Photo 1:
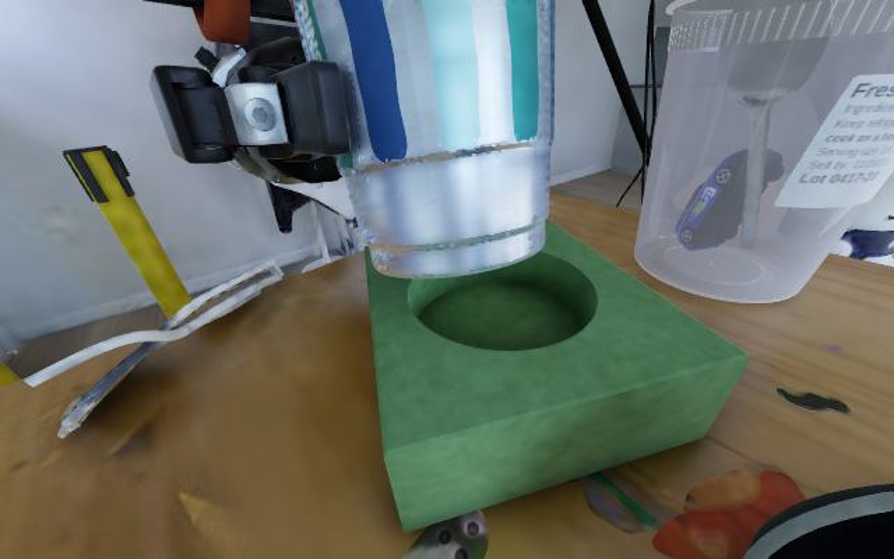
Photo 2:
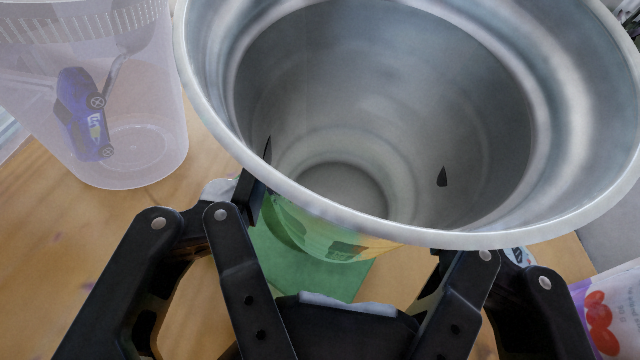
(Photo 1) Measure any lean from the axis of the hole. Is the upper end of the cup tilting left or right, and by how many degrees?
Left, 7 degrees
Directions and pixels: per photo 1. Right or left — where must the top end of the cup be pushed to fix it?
It must be pushed to the right.
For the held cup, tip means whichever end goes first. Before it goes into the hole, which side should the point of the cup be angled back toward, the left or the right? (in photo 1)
It should be angled back toward the left.
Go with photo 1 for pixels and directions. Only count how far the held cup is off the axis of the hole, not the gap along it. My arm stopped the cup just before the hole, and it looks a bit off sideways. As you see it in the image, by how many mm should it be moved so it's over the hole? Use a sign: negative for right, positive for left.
-16.2 mm
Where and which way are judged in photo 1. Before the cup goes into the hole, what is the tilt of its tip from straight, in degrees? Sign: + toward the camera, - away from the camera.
+13°
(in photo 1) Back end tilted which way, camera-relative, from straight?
Away from the camera.
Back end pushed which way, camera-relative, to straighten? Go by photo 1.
Toward the camera.
